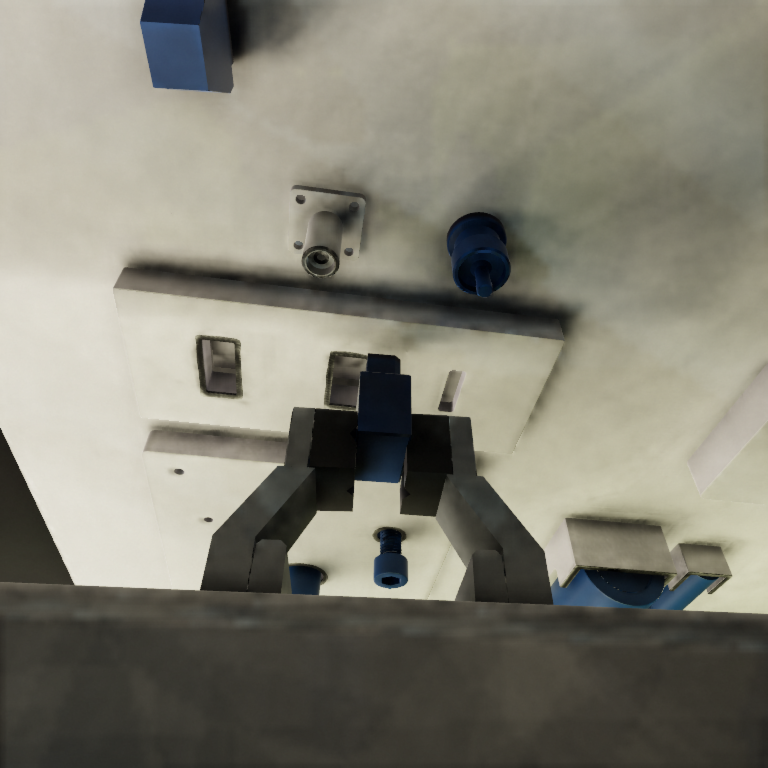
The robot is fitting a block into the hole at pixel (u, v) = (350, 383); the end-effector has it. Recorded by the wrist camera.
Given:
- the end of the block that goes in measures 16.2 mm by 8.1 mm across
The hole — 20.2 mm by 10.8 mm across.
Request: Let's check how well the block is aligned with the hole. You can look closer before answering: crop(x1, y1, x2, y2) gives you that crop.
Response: crop(260, 210, 570, 520)
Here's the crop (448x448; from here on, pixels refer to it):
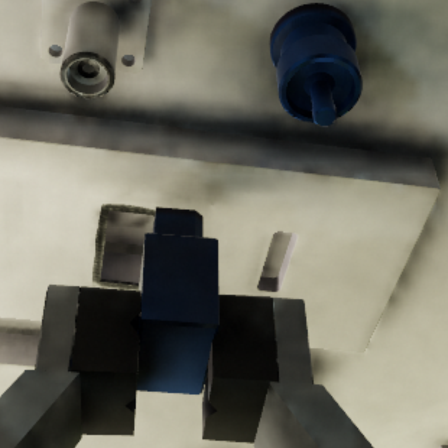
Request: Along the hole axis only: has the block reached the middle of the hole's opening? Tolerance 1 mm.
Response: No
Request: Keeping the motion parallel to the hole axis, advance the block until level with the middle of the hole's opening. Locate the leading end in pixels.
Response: [176, 192]
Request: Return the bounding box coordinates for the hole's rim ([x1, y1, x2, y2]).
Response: [100, 210, 162, 285]
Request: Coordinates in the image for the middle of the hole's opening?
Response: [131, 250]
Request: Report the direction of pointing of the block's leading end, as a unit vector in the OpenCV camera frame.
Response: [0.02, -0.78, 0.62]
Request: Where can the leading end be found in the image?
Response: [175, 239]
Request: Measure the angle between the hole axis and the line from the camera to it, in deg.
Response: 46
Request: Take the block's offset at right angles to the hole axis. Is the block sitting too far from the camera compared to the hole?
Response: No
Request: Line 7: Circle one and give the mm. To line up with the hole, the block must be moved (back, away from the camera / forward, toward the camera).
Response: Back, away from the camera, 16 mm
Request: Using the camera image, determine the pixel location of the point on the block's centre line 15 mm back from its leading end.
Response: [173, 310]
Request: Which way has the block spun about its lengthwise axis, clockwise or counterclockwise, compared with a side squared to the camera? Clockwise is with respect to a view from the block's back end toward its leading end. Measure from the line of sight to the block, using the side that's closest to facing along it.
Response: Clockwise
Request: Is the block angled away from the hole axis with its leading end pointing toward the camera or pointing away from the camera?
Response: Toward
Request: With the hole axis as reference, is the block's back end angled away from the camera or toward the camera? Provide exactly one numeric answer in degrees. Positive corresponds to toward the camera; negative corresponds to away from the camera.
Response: -6
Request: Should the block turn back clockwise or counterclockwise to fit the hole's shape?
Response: clockwise
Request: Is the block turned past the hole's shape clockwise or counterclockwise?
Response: counterclockwise
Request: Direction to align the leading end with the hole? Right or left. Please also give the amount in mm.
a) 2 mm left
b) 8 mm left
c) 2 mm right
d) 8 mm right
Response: b
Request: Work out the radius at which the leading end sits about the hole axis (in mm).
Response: 18
